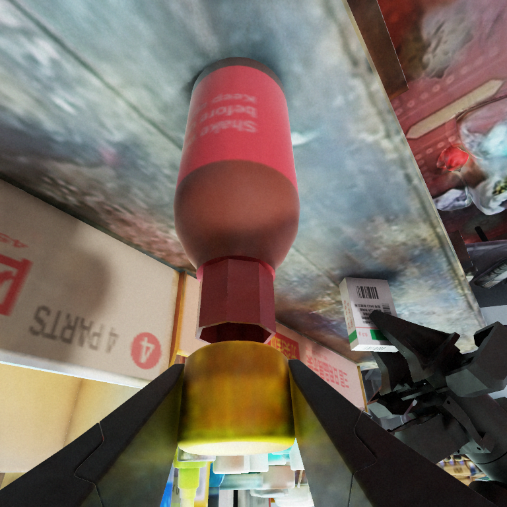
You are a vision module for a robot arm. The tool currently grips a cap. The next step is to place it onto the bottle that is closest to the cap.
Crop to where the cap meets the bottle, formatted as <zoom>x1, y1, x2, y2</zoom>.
<zoom>150, 270, 340, 460</zoom>
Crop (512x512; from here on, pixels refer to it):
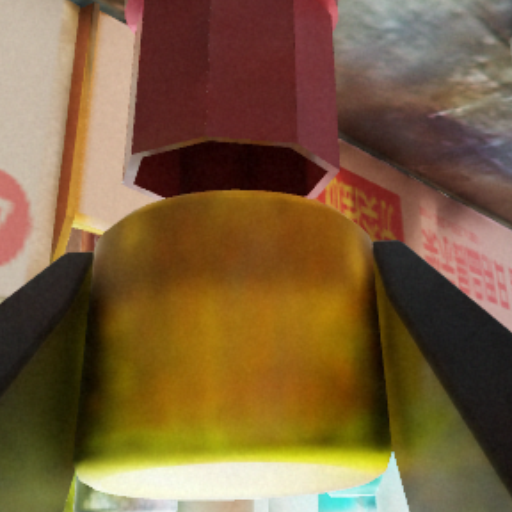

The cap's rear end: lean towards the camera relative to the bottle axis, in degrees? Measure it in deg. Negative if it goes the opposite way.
+4

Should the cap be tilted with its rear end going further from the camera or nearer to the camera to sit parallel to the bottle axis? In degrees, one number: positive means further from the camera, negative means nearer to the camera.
+4

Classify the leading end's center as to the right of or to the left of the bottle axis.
right

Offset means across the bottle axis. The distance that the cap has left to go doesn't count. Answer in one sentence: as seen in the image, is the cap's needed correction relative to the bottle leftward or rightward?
Its needed correction is leftward.

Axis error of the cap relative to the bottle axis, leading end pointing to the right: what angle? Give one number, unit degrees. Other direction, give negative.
-1

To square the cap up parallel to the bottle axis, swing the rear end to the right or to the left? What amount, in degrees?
1 degree left
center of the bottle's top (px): (229, 177)
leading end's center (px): (234, 237)
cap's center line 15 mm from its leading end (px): (234, 367)
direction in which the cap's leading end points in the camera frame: [-0.03, -0.79, 0.61]
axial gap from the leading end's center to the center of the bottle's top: 8 mm
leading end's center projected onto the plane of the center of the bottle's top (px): (235, 177)
